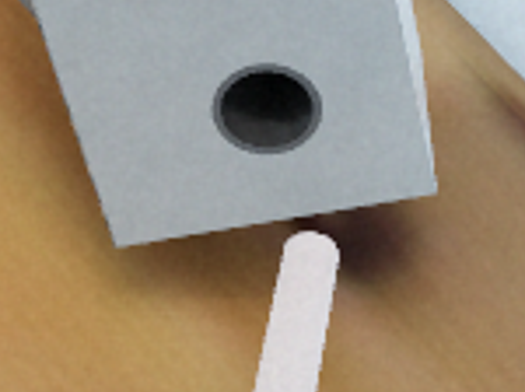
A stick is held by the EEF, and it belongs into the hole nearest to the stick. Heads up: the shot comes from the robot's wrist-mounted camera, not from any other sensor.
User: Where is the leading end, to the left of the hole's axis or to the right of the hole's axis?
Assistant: Right
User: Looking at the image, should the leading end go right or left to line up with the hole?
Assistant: Left
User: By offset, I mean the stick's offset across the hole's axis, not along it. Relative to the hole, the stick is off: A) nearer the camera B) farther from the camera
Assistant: B
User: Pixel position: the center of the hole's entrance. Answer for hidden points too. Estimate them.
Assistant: (267, 110)
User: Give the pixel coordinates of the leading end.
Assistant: (311, 251)
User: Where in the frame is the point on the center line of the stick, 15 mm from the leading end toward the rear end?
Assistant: (297, 325)
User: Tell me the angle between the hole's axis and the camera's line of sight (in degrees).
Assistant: 34.9
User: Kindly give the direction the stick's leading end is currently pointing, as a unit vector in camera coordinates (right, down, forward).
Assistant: [0.11, -0.58, 0.81]
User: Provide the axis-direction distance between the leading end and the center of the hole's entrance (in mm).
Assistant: 28
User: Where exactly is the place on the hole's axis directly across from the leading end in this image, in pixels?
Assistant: (266, 230)
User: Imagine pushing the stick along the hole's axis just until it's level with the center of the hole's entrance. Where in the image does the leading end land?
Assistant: (309, 130)
